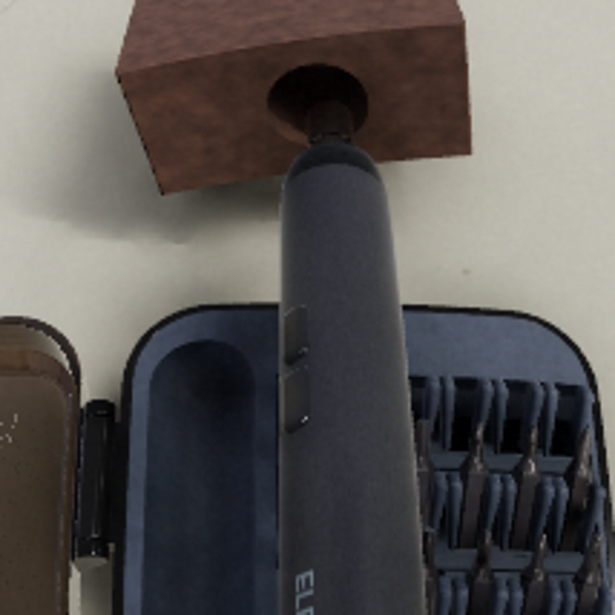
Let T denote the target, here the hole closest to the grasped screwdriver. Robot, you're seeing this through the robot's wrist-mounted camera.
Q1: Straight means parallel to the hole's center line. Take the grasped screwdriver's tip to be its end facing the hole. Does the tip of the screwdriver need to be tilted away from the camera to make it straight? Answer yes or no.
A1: yes
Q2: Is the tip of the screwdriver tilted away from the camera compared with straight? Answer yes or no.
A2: no
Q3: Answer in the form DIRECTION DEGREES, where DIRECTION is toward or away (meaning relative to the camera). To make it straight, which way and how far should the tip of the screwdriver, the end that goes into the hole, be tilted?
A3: away 2.9
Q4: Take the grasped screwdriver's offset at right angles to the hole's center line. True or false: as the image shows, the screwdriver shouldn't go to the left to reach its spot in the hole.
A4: False
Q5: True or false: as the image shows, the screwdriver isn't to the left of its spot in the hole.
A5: True
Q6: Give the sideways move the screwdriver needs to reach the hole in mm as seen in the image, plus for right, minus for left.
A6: -1.8 mm
